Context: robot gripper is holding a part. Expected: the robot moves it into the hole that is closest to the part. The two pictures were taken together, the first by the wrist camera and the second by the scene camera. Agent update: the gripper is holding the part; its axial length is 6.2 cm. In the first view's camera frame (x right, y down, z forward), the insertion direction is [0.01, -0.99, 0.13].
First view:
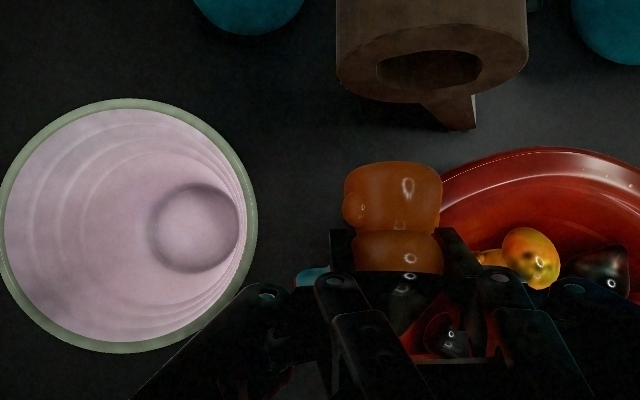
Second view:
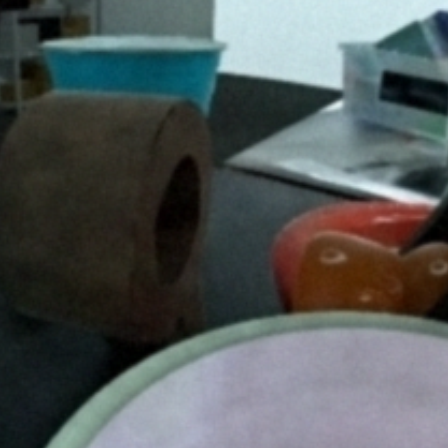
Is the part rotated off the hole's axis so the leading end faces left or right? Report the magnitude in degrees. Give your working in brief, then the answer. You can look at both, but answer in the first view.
Leading end at (390, 170)
50 mm back along its center line: (393, 303)
If it were straight, that would be at (392, 303)
The difference has a component of 1.8 px right
At about 2.79 px/mm, that's 1.8 / 2.79 = 0.6 mm
Its tail end leans asin(0.6 / 50) = 1° that way, so its leading end points left
Final answer: Left, 1°

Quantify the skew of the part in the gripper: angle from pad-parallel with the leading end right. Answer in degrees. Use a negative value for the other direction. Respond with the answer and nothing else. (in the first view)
+2

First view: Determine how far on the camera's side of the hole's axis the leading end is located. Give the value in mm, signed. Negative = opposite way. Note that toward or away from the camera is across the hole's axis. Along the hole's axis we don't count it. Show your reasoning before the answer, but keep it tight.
The first view: leading end at (390, 170), hole at (427, 72)
The second view: leading end at (296, 303), hole at (180, 222)
Let g be the gap along the axis, d the offset away from the first view's camera, and s the offset to the right in the first view
s ≈ -14.5 mm
In the first view it looks 34.9 mm out along the axis: 0.92 g + 0.39 d + 0.02 s = 34.9
In the second view it looks 15.4 mm across the axis (down is positive): 0.8 d - 0.6 s = 15.4
Solving: g = 34.7 mm, d = 8.4 mm
Final answer: -8.4

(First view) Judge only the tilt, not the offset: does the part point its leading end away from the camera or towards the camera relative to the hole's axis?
Away
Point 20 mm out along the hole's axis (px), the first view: (429, 125)
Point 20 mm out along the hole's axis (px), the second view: (252, 233)
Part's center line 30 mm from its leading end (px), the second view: (415, 313)
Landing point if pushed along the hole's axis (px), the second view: (164, 279)
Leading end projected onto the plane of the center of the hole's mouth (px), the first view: (389, 83)

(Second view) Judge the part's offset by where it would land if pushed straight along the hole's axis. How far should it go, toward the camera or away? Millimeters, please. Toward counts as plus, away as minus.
-5.7 mm

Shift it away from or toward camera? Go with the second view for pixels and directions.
Away
